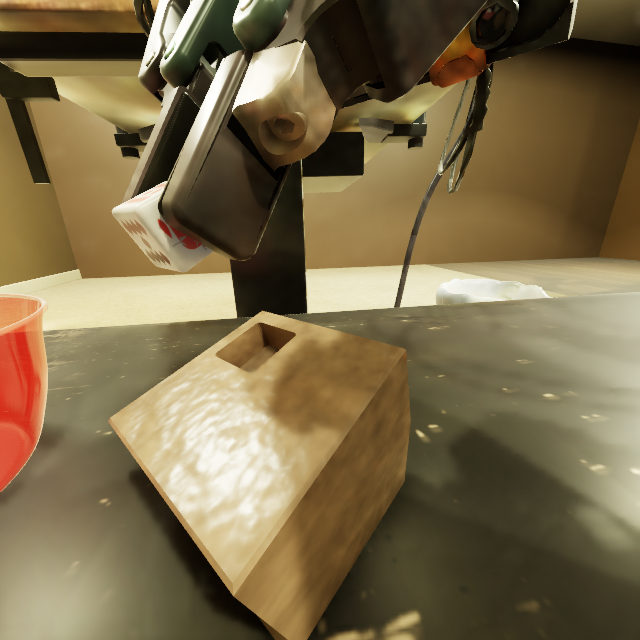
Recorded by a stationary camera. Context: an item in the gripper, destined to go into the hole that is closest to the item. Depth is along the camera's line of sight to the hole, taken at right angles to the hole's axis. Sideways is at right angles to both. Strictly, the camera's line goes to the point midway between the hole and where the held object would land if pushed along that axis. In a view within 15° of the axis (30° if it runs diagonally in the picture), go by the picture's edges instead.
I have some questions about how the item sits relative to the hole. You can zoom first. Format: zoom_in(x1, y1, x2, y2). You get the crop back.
zoom_in(120, 120, 380, 380)
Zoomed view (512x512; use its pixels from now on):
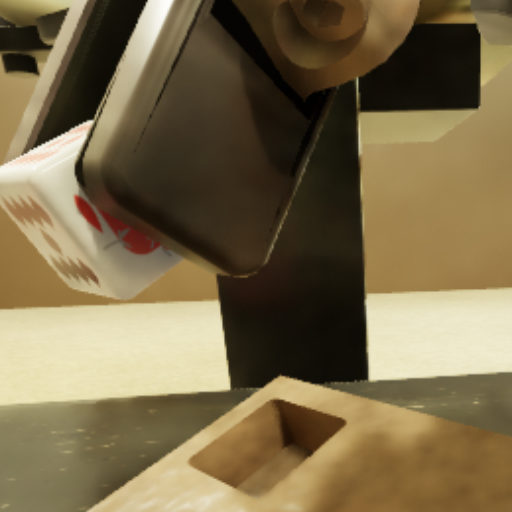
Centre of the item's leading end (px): [147, 262]
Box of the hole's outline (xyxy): [183, 397, 350, 500]
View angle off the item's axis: 73 degrees
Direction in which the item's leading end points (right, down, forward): [0.31, 0.71, 0.64]
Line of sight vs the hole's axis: 58 degrees
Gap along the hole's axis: 26.3 mm
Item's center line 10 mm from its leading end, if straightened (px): [110, 184]
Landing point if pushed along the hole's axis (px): [222, 422]
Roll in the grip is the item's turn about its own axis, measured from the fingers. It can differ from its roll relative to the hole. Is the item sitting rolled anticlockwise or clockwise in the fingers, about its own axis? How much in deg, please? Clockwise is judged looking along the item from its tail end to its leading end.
0 degrees
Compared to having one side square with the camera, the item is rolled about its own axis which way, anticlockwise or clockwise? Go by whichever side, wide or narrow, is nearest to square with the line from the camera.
Anticlockwise
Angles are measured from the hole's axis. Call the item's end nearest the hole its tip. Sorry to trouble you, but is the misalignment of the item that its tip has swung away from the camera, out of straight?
Yes
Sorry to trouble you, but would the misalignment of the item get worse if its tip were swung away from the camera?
Yes
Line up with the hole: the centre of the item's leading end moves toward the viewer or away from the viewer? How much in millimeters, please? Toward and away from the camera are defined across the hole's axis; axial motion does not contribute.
10.5 mm toward
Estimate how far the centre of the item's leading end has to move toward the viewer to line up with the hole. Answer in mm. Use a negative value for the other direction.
10.5
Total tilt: 11 degrees
